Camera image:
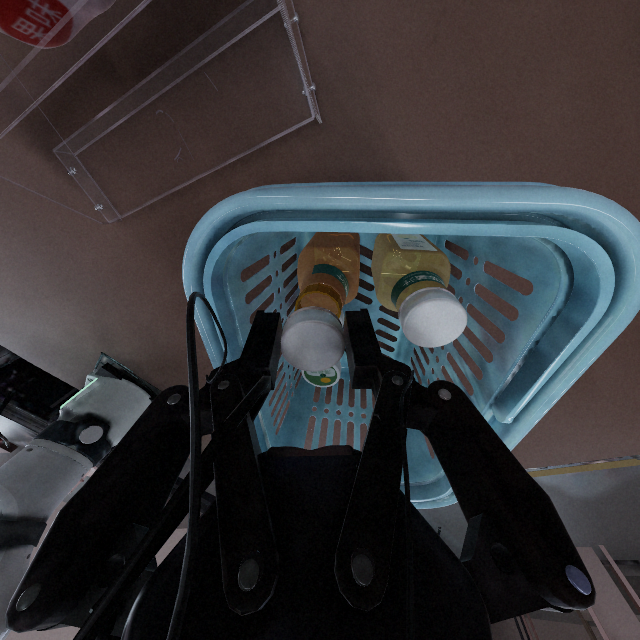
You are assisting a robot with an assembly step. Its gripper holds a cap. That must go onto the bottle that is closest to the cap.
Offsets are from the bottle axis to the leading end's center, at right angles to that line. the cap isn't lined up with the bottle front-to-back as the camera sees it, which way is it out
back, away from the camera

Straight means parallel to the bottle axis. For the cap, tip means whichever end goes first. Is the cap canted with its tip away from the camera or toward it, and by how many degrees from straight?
Tip away from the camera, 4°

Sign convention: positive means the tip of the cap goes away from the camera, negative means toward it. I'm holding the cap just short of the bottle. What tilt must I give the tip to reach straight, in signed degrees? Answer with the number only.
-4

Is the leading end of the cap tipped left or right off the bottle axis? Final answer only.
Left
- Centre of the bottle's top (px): [317, 312]
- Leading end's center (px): [313, 332]
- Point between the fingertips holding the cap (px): [312, 319]
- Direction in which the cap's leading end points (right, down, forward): [-0.02, -0.52, 0.86]
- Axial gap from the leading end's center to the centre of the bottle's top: 16.0 mm
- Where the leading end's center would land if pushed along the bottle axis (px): [317, 319]
